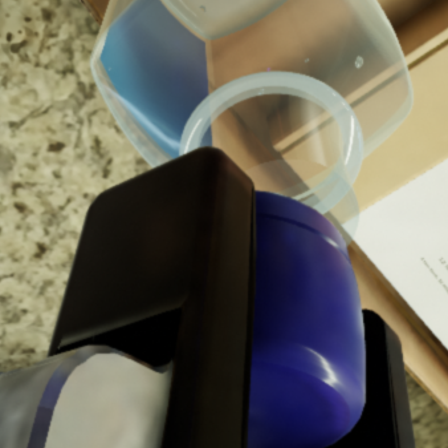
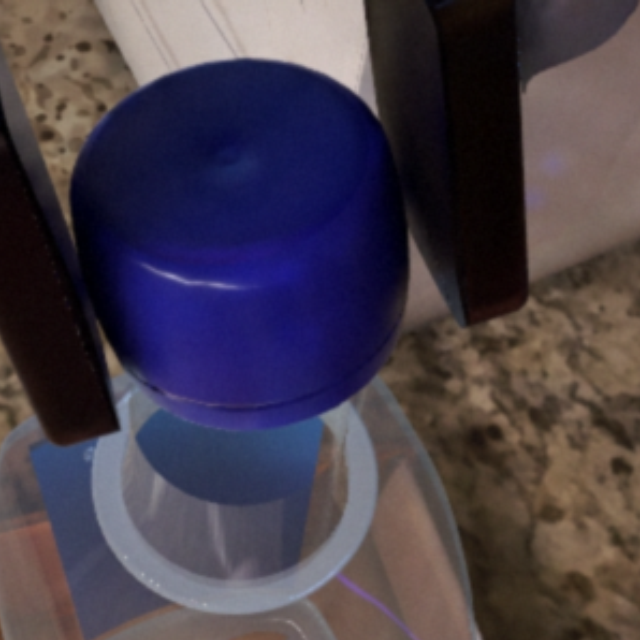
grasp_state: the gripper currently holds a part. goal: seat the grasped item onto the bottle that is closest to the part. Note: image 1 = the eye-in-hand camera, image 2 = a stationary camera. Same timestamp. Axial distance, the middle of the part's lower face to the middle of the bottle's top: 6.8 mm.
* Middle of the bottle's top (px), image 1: (285,221)
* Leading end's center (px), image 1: (241,256)
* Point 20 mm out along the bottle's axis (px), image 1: (308,324)
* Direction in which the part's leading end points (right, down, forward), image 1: [0.07, -0.62, 0.78]
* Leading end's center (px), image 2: (260,312)
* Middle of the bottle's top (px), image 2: (240,404)
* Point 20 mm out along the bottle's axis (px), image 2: (244,306)
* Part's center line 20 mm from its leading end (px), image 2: (230,173)
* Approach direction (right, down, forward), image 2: [-0.10, 0.46, 0.88]
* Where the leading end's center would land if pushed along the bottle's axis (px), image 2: (258,344)
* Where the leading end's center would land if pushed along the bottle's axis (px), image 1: (238,226)
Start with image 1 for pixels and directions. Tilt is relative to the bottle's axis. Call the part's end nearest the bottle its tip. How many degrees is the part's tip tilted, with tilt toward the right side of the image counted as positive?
7°
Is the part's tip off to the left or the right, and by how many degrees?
The right, 7°
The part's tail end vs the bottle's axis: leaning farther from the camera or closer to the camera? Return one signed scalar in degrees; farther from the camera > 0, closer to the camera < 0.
+11
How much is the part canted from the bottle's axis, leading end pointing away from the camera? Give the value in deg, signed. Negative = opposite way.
-11
